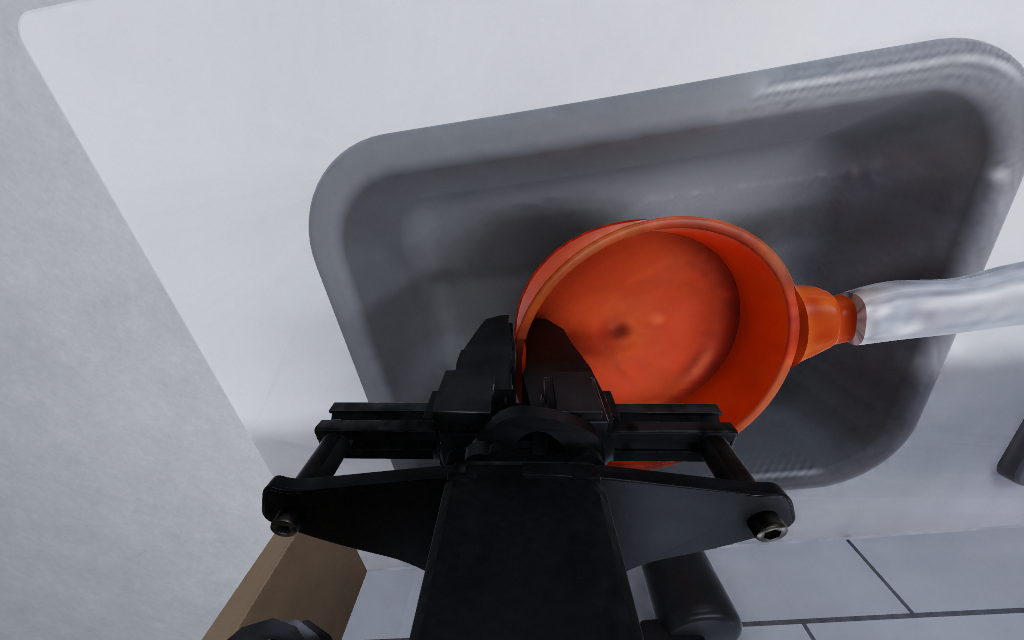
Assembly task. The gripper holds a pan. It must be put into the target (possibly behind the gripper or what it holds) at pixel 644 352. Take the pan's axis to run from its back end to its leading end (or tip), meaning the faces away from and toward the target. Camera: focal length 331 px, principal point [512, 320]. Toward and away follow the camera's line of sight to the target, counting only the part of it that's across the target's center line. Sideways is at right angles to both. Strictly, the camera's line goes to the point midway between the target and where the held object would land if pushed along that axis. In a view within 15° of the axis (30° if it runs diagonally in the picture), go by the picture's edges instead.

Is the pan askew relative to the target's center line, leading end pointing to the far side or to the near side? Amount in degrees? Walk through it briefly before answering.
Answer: If it were straight, the pan would be seen about 31° from end-on
It's seen about 31° from end-on
Its back end leans 31 - 31 = 0°
=> 0°
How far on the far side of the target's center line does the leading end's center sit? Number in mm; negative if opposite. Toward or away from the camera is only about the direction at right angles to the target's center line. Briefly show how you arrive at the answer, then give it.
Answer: Leading end at [627, 332], target at [644, 352]
Gap along the axis ≈ 0.7 mm
Pushed straight in, it lands at [627, 331]
Its miss has a component of 26.8 px to the near side
Scale that way ≈ 2.18 px/mm
Offset = 26.8 / 2.18 = 12.3 mm
=> -12.3
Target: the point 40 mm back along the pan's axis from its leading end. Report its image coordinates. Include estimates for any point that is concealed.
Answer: [671, 394]
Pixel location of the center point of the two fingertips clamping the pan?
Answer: [520, 342]
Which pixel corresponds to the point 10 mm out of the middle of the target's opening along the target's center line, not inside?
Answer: [654, 365]
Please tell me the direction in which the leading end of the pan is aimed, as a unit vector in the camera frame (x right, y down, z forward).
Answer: [0.01, -0.40, 0.92]
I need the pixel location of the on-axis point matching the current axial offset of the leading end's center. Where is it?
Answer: [645, 353]
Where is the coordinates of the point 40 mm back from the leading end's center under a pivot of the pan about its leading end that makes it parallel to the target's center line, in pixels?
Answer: [670, 394]
